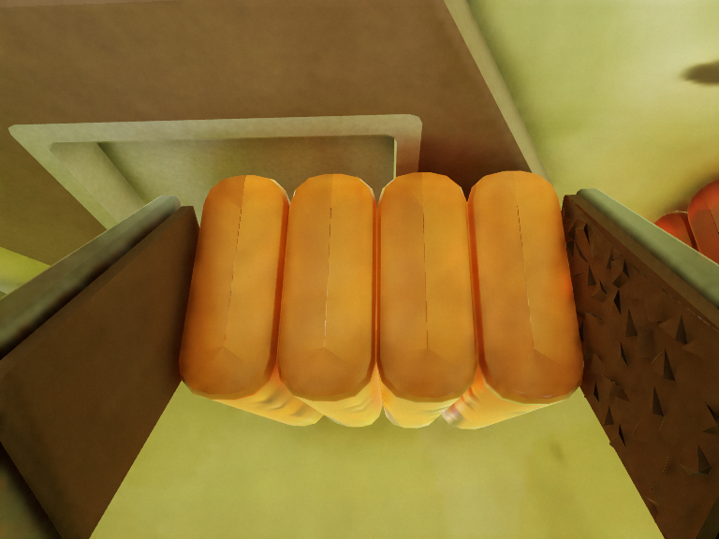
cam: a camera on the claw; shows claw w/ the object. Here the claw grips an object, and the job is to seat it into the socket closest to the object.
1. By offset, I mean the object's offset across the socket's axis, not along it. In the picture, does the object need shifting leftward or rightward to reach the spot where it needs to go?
It needs shifting leftward.
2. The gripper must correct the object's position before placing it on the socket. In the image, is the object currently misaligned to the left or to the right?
To the right
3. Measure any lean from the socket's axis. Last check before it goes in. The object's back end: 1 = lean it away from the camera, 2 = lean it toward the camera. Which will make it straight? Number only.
2
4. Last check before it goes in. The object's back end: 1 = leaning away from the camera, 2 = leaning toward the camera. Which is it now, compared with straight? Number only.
1
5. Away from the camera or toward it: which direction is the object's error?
Toward the camera.
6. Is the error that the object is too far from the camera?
No
